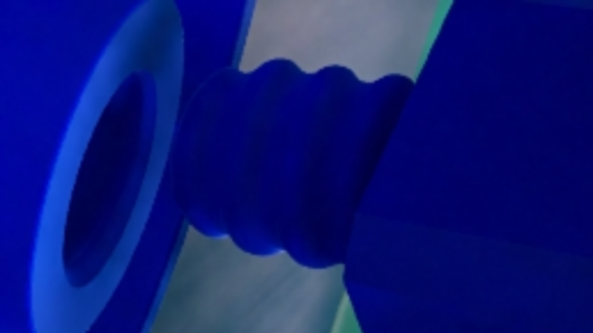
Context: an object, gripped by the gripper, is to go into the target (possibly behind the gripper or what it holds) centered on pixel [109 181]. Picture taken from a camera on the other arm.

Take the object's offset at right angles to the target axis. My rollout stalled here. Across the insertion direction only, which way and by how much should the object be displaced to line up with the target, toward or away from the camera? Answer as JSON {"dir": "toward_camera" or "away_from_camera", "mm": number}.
{"dir": "toward_camera", "mm": 4}

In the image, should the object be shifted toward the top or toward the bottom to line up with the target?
Toward the bottom

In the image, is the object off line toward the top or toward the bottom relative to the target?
Toward the top

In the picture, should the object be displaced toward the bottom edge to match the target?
Yes

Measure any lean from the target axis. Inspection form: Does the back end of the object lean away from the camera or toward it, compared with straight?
The back end leans 9° toward the camera.

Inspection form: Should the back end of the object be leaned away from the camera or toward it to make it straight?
The back end should be leaned 9° away from the camera.

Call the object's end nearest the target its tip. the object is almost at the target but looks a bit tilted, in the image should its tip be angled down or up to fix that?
its tip should be angled up.

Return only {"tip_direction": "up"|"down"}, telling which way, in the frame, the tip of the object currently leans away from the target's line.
{"tip_direction": "down"}
